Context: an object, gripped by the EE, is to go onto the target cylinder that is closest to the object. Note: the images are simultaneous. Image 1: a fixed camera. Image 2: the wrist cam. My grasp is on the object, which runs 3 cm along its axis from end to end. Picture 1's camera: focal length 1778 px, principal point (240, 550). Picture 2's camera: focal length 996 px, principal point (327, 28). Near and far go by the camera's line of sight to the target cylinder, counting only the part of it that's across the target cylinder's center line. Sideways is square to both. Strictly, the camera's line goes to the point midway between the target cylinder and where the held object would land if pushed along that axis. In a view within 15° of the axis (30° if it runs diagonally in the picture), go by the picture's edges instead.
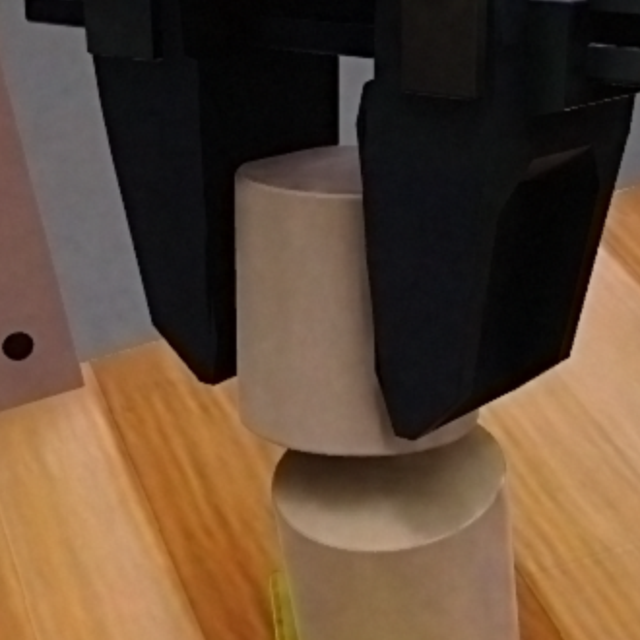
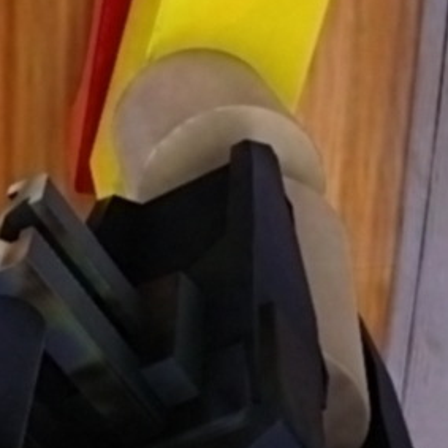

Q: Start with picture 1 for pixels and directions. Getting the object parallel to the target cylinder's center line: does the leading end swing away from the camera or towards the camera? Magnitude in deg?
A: away, 17°
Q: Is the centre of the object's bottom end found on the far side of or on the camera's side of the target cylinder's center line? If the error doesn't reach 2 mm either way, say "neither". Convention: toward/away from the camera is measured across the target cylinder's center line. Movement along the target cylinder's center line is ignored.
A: far side
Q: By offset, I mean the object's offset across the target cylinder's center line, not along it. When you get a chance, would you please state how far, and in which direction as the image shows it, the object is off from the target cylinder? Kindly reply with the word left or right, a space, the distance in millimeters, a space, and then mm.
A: left 3 mm
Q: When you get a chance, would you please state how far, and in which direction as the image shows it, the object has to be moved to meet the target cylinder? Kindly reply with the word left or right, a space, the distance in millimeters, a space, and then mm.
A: right 3 mm
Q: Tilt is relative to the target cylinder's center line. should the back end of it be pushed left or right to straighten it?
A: left
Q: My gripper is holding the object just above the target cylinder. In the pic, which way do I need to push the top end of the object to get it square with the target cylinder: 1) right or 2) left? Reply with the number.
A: 2
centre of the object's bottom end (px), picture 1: (357, 417)
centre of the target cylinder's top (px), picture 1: (387, 472)
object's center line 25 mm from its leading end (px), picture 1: (361, 211)
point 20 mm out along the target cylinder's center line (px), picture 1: (369, 334)
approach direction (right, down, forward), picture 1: [0.16, 0.75, 0.64]
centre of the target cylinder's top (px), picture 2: (233, 198)
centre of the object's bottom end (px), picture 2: (245, 251)
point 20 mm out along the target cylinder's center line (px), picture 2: (269, 265)
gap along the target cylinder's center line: 5 mm
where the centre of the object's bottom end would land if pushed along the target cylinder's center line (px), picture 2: (238, 236)
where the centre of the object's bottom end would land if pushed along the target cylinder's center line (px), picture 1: (362, 447)
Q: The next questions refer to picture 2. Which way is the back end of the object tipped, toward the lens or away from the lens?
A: Away from the lens
